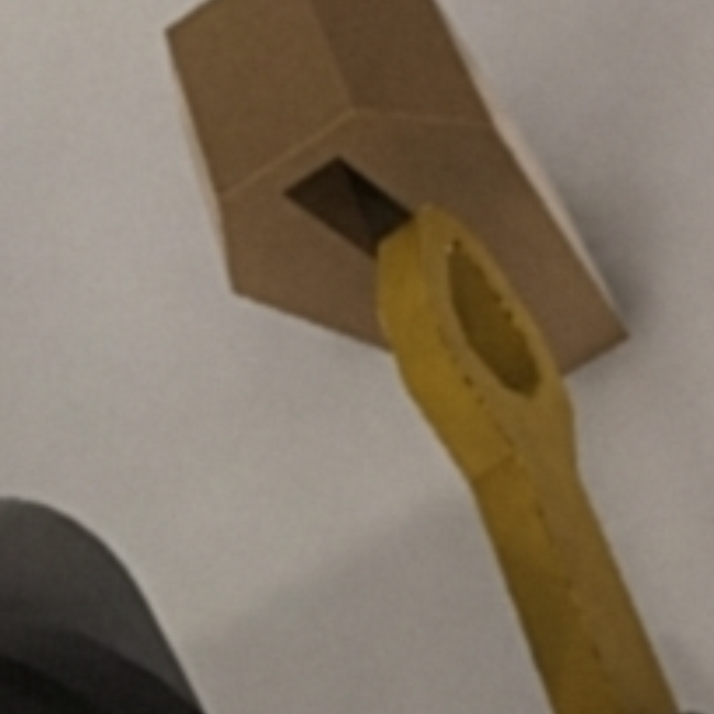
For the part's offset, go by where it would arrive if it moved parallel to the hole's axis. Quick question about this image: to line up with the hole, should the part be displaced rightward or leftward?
It should be displaced leftward.
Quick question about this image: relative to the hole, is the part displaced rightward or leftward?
It's displaced rightward.
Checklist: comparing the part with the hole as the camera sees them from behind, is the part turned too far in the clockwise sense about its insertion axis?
No
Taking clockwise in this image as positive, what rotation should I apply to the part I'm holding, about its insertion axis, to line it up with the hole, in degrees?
+9.6°
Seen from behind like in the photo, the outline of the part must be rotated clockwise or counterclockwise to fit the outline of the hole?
clockwise
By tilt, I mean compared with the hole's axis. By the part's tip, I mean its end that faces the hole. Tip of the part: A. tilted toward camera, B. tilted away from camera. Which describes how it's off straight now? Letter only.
B
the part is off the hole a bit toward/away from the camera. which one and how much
toward, 7.1 mm
